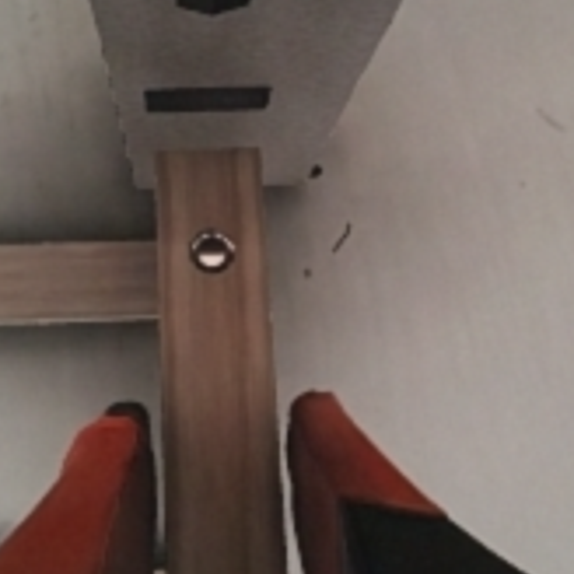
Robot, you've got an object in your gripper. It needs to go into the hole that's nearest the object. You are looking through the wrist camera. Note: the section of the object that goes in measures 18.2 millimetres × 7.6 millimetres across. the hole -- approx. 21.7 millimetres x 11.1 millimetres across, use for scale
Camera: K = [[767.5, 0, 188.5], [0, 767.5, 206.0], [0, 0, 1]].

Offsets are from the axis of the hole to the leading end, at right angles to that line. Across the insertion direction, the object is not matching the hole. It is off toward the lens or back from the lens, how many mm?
Back from the lens, 3.3 mm.
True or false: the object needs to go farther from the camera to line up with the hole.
False
